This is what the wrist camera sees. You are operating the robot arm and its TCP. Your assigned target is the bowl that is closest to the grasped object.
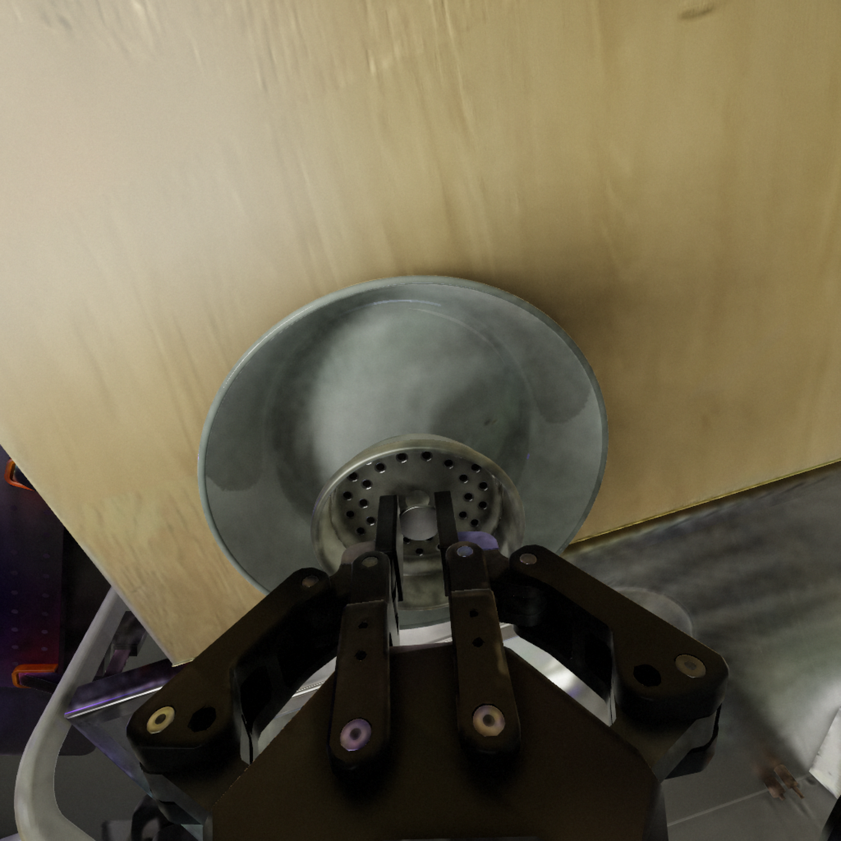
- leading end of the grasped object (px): (416, 498)
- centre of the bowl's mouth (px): (418, 487)
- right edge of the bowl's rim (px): (605, 431)
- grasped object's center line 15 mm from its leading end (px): (417, 522)
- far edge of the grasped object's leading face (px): (432, 554)
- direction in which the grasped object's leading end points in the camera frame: [-0.05, -0.46, 0.88]
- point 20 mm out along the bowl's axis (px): (426, 516)
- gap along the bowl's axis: 6 mm
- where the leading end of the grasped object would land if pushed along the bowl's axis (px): (413, 490)
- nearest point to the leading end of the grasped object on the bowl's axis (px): (420, 495)
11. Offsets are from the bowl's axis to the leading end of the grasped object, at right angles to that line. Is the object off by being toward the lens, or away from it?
Away from the lens, 1 mm.
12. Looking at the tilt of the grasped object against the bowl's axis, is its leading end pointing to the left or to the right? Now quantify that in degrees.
7 degrees right
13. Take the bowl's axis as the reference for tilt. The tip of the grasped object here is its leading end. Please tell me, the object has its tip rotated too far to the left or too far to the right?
Too far to the right.
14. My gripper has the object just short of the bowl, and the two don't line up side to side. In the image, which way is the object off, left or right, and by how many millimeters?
Left, 2 mm
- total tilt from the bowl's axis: 7 degrees
